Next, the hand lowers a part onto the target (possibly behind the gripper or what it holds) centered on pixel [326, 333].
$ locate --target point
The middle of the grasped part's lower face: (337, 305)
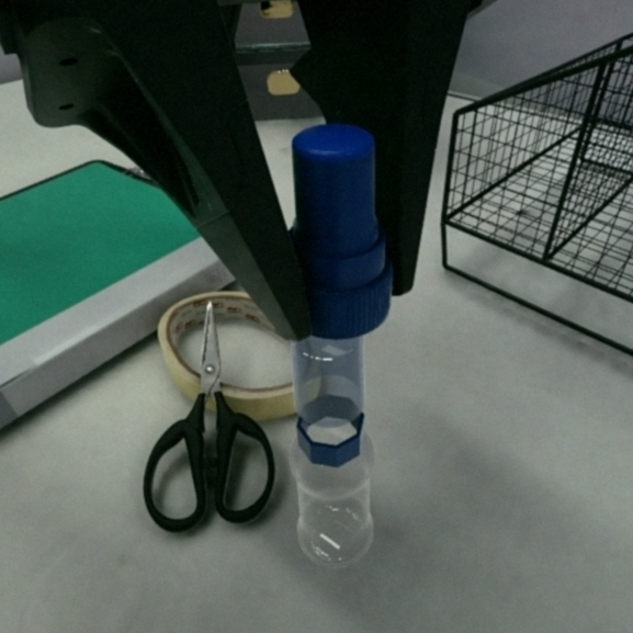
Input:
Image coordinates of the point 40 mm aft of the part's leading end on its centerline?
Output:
(333, 160)

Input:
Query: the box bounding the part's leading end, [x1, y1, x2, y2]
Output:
[285, 274, 390, 340]

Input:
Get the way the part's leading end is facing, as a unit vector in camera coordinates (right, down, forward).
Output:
[0.02, 0.76, 0.65]

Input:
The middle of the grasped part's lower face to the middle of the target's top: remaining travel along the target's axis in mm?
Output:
10.6 mm

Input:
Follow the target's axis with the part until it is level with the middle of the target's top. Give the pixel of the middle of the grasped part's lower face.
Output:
(338, 334)

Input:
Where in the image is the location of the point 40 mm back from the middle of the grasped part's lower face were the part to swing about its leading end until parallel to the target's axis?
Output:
(334, 161)

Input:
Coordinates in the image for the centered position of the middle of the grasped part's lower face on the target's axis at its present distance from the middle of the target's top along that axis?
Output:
(325, 304)

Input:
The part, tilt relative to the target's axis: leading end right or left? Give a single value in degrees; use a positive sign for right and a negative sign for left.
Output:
0

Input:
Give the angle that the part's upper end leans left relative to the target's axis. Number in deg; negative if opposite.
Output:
0

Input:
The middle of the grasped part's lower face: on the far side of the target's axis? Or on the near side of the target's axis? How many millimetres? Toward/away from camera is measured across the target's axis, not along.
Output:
near side, 0.4 mm

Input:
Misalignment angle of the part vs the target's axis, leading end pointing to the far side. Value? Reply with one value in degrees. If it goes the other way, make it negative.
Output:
-1

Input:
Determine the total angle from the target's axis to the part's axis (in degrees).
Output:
1 degree
